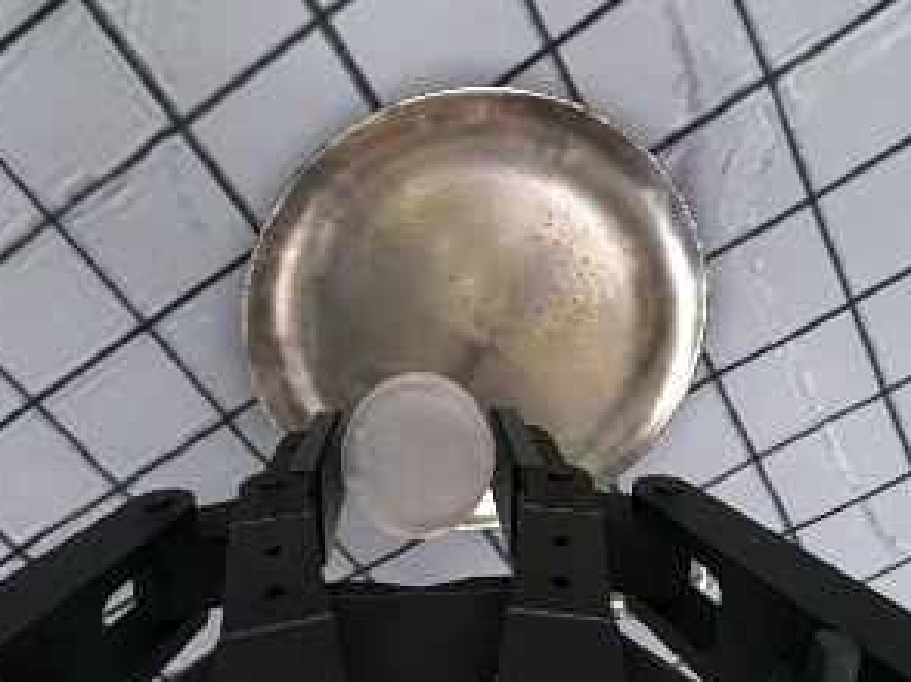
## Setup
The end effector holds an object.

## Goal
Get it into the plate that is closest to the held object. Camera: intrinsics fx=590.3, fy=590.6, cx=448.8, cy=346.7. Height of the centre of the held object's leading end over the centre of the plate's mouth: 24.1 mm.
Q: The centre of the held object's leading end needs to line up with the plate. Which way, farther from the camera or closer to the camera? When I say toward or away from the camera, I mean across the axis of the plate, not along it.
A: closer
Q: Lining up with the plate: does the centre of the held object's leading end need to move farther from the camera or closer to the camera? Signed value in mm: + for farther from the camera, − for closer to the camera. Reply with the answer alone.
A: -18.5
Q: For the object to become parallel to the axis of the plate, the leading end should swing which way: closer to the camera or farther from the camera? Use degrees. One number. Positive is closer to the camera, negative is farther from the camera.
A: +16
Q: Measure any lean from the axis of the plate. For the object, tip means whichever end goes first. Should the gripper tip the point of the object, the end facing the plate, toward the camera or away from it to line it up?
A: Toward the camera
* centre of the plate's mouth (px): (482, 339)
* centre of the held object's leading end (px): (418, 443)
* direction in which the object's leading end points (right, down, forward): [-0.05, -0.10, 0.99]
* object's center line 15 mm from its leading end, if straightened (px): (417, 474)
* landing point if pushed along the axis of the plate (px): (418, 403)
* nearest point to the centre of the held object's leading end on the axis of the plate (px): (491, 372)
